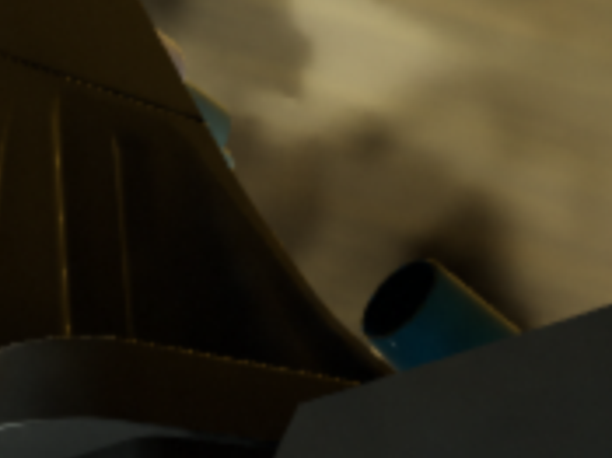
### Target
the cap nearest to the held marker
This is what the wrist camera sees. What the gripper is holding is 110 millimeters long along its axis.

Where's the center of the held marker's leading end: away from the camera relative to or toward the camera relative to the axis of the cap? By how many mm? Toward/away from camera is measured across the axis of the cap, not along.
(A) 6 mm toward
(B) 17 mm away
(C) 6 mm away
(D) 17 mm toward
A

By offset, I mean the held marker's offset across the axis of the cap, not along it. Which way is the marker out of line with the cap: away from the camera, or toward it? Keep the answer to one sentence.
It is out of line toward the camera.

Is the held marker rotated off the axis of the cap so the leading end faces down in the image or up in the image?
Up

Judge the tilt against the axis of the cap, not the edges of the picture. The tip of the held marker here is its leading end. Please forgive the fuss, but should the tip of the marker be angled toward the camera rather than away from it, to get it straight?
Yes
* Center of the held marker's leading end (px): (229, 170)
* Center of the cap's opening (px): (398, 298)
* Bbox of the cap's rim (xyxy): [363, 261, 434, 336]
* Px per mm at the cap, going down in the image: 7.7
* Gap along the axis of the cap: 30 mm
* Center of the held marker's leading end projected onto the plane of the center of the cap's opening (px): (398, 330)
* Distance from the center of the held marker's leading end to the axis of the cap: 6 mm
